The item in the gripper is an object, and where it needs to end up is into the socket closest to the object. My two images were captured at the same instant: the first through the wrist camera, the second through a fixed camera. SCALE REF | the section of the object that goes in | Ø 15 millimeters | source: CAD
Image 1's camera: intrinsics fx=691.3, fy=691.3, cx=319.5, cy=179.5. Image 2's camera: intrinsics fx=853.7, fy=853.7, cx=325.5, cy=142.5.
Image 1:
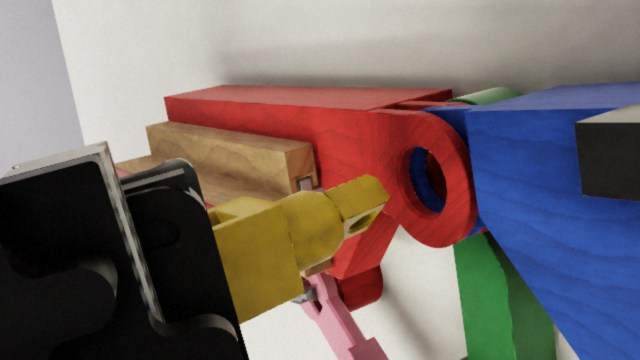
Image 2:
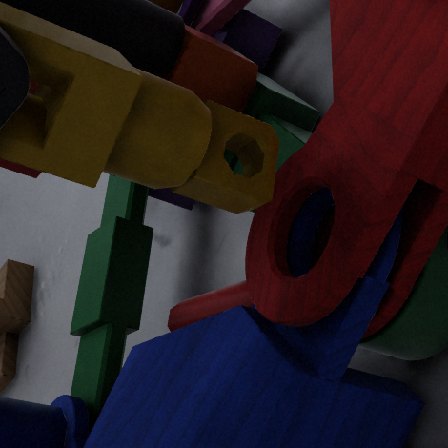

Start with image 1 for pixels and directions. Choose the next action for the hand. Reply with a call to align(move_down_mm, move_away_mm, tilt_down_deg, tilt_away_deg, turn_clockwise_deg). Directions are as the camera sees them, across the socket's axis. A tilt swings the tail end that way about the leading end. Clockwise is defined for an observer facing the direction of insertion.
align(-0.5, -7.2, -4, 1, 0)

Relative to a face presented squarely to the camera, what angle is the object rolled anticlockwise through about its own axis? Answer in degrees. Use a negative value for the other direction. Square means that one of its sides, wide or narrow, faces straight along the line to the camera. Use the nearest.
19
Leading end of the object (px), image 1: [375, 198]
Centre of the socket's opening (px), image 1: [420, 182]
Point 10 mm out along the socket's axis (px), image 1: [389, 192]
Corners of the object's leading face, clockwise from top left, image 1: [376, 173], [393, 197], [374, 222], [359, 200]
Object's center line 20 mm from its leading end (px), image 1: [312, 225]
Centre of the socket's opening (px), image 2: [299, 227]
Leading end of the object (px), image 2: [267, 174]
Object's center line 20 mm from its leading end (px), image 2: [169, 138]
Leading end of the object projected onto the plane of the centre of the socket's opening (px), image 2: [310, 191]
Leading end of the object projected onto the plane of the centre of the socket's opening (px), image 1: [405, 188]

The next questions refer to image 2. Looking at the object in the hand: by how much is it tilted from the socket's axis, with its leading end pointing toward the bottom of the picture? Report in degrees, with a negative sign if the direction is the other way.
-1
